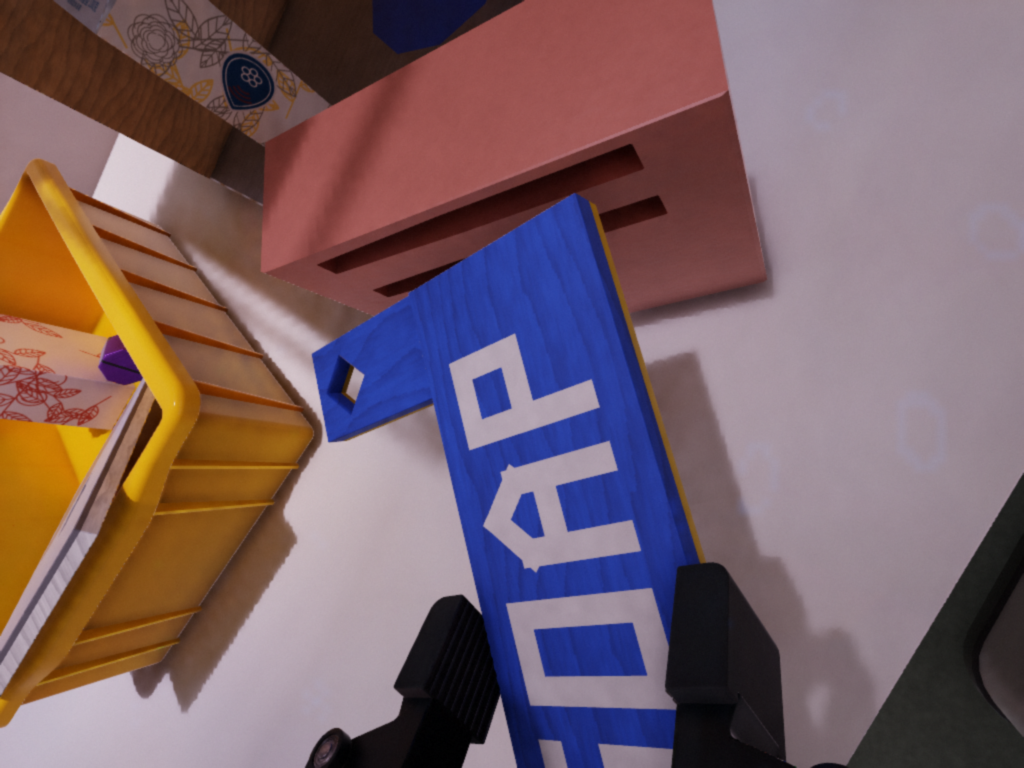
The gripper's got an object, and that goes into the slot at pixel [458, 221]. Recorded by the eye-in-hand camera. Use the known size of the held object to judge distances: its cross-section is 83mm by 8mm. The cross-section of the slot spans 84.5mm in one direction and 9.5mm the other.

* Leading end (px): (427, 291)
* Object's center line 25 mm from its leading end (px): (453, 398)
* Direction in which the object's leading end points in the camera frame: [-0.25, -0.95, 0.18]
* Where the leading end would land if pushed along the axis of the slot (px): (425, 222)
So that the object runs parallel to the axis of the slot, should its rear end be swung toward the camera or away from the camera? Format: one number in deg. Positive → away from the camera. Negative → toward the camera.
-0.9
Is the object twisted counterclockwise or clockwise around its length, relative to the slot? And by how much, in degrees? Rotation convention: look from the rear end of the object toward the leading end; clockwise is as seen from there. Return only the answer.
Counterclockwise, 9.1 degrees
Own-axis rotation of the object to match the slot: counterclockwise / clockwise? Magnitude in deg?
Clockwise, 9.1 degrees
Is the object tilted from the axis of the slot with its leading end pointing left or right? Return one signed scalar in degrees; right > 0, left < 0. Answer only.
-10.4
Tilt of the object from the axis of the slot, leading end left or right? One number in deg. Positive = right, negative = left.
-10.4
